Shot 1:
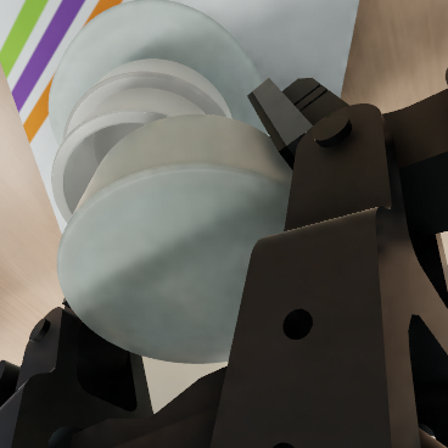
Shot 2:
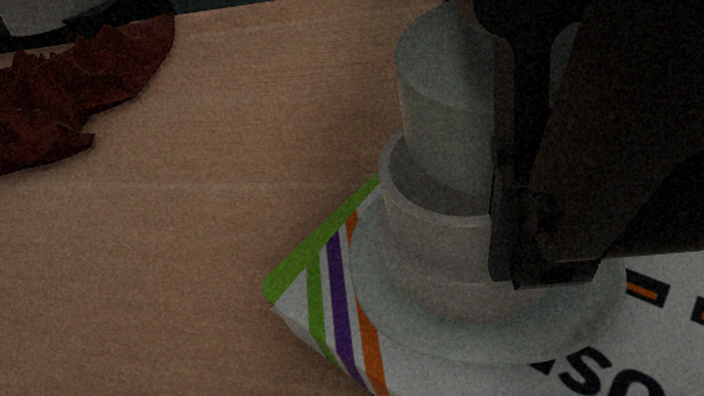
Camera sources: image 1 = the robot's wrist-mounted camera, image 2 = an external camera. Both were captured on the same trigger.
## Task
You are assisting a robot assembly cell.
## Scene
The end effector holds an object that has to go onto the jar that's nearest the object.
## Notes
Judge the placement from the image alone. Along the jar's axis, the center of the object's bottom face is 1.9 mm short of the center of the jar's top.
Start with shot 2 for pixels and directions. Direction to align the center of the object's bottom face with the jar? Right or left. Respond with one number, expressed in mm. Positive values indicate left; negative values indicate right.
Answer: 11
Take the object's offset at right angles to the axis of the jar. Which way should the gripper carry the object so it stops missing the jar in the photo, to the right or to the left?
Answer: It should carry it to the left.
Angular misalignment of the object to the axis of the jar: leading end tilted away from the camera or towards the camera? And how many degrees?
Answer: 0°
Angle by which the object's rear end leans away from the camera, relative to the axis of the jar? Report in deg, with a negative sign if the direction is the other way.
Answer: 0
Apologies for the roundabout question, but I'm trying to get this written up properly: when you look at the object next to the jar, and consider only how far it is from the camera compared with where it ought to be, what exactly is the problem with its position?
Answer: It's too far from the camera
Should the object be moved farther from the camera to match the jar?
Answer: No
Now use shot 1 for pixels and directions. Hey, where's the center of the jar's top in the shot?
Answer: [141, 199]
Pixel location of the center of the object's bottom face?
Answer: [197, 219]
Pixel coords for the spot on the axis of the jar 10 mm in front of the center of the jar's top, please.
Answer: [134, 223]
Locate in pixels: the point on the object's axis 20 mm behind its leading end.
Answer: [197, 278]
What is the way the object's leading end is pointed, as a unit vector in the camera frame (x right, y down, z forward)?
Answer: [0.00, -0.58, 0.81]
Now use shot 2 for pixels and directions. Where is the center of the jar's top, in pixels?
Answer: [465, 155]
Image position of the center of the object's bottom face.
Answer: [511, 122]
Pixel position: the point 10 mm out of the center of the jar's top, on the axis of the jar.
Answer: [464, 123]
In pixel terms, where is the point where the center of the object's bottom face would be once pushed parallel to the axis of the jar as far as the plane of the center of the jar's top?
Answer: [511, 128]
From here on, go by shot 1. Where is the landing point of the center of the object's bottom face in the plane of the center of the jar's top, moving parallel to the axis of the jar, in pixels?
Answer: [197, 215]
